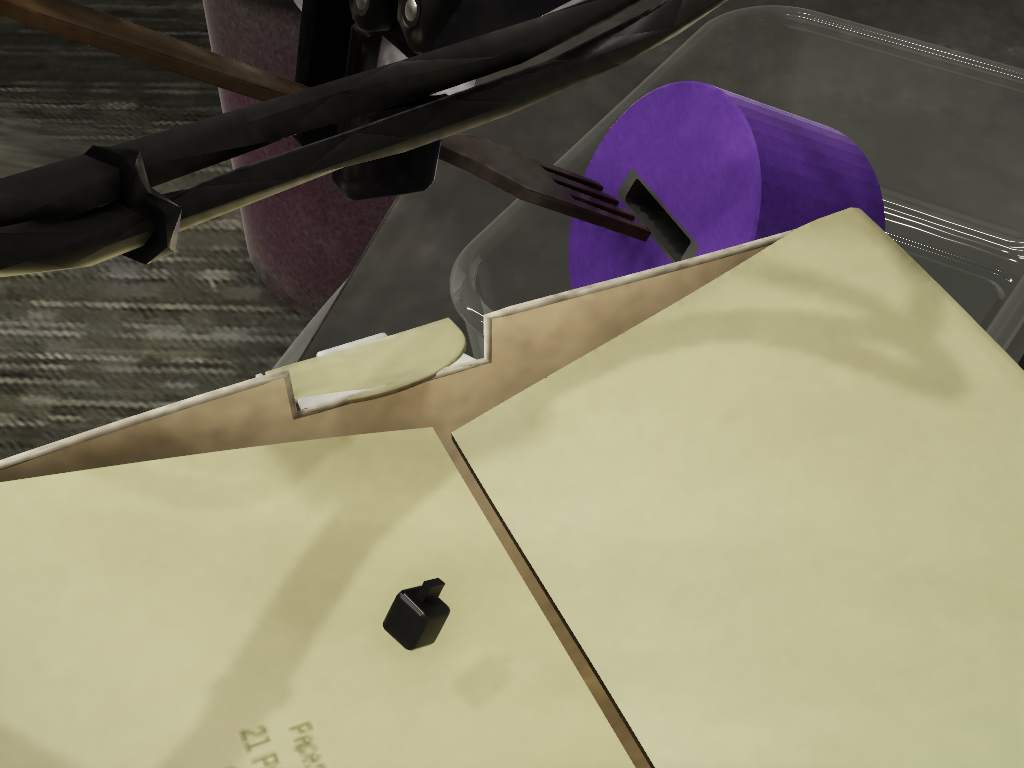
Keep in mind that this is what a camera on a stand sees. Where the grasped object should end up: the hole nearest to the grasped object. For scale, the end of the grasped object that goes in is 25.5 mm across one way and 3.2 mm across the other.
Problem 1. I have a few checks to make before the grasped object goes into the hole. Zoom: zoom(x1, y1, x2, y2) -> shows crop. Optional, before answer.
zoom(430, 0, 820, 390)
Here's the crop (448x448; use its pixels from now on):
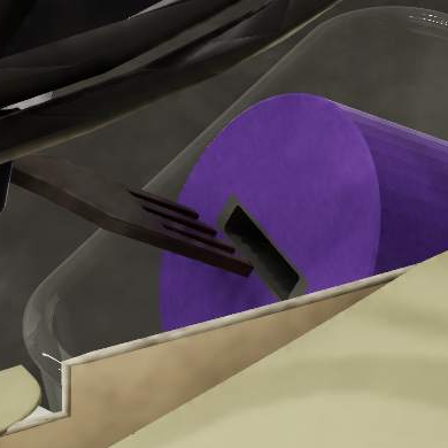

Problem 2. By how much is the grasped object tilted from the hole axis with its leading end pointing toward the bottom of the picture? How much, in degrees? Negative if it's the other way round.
+3

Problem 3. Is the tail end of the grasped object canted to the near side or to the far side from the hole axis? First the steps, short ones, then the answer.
If it were straight, the grasped object would be seen about 52° from end-on
It's seen about 46° from end-on
Its tail end leans 52 - 46 = 6° to the near side, so its leading end points to the far side
So: Near side

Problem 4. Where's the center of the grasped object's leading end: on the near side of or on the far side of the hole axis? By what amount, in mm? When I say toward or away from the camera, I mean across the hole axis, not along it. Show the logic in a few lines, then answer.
Leading end at x=220, y=242, hole at x=260, y=252
Gap along the axis ≈ 4.6 mm
Pushed straight in, it lands at x=236, y=247
Its miss has a component of 24.6 px to the far side
Scale that way ≈ 2.98 px/mm
Offset = 24.6 / 2.98 = 8.3 mm
So: 8.3 mm to the far side

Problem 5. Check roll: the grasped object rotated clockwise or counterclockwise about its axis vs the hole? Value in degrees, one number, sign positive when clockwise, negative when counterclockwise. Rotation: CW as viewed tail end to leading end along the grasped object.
-3

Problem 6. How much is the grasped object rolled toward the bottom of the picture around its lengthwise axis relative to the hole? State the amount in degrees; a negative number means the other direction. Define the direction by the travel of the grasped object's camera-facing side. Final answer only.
-3

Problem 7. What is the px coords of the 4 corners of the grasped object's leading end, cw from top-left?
x=194, y=208, x=255, y=266, x=247, y=278, x=187, y=220

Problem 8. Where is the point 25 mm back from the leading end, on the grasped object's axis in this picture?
x=137, y=213

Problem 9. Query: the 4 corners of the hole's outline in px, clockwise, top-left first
x=237, y=203, x=300, y=277, x=284, y=303, x=222, y=228

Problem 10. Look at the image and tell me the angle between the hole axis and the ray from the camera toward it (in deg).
50

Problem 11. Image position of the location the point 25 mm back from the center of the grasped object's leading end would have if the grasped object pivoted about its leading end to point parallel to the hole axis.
x=128, y=217
